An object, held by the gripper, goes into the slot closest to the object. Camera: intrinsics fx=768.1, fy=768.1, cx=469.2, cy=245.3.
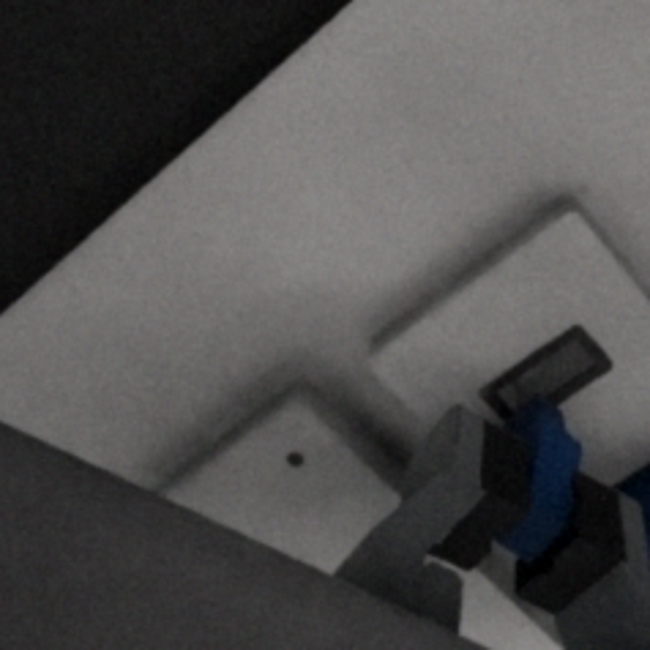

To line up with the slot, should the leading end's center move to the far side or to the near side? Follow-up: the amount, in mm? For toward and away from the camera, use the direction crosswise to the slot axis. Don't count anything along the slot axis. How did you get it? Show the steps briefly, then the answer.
Leading end at [517, 432], slot at [546, 379]
Gap along the axis ≈ 3.1 mm
Pushed straight in, it lands at [516, 423]
Its miss has a component of 40.6 px to the far side
Scale that way ≈ 4.34 px/mm
Offset = 40.6 / 4.34 = 9.4 mm
Answer: Near side, 9.4 mm
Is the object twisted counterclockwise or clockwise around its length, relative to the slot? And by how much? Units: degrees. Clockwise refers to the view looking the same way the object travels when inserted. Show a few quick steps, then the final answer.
Across its leading end, its midline runs from [485, 462] to [550, 401]
Matched to the slot, that would run from [479, 457] to [555, 407]
So it's rolled about 10° counterclockwise
Answer: Counterclockwise, 10 deg
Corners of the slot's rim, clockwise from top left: [494, 393], [575, 338], [598, 364], [517, 418]
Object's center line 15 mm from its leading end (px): [523, 484]
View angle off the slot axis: 33 deg
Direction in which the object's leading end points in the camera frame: [-0.01, -0.38, 0.92]
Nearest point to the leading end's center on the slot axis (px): [547, 388]
